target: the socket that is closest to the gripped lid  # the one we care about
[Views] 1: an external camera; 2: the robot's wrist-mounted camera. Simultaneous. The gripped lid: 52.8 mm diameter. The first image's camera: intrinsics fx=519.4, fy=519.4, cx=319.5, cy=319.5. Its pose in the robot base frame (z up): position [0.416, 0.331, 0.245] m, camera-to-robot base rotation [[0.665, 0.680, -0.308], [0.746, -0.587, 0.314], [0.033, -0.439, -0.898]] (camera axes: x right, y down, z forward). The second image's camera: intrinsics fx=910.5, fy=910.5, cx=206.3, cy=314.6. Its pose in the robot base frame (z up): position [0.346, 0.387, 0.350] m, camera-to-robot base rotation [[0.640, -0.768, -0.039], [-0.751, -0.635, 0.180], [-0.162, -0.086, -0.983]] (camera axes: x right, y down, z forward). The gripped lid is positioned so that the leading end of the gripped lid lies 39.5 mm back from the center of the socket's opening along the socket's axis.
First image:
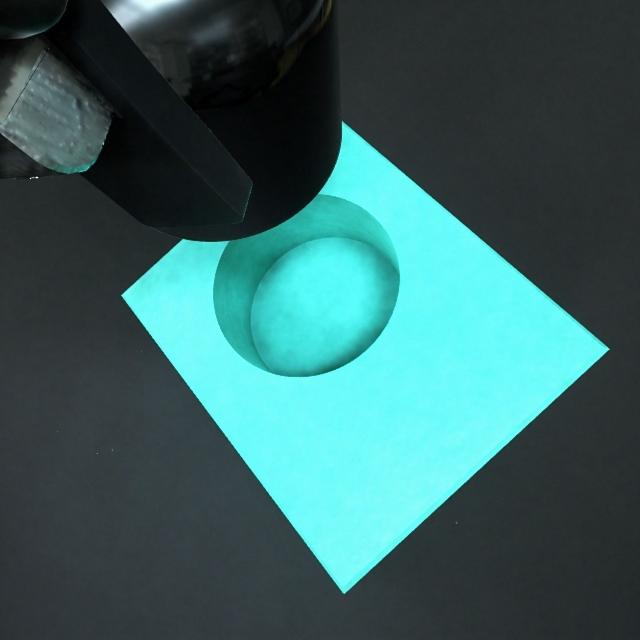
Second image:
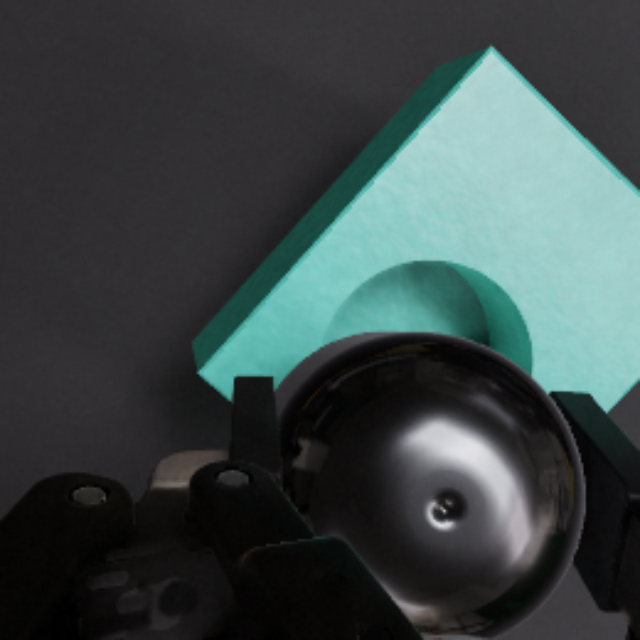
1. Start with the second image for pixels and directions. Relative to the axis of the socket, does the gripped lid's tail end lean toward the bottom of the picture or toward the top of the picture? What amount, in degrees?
Up, 10°
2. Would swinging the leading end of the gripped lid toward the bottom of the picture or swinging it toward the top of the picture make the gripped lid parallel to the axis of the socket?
Up
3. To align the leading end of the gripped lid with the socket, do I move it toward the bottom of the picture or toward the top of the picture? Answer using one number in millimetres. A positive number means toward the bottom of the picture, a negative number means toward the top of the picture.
-10.5
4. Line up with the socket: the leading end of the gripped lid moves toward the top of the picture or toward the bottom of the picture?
Up
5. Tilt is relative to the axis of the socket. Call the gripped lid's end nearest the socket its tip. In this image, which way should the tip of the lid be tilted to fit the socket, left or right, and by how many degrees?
Left, 4 degrees
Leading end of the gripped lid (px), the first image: x=222, y=134
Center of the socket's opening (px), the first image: x=302, y=281
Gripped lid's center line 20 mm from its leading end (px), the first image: x=197, y=62
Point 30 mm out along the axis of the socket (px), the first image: x=267, y=236
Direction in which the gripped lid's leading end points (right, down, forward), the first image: [0.05, 0.32, 0.95]
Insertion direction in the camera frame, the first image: [0.23, 0.26, 0.94]
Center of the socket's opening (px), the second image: x=426, y=368
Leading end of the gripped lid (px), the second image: x=384, y=461
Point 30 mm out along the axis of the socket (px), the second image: x=466, y=398
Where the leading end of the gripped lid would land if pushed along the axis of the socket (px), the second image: x=345, y=411
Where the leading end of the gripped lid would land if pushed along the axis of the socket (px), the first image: x=277, y=215
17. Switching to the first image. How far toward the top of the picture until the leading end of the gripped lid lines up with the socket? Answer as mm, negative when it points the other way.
-20.9
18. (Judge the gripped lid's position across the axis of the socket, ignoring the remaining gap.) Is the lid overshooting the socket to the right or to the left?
left
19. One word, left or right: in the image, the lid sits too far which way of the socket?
left
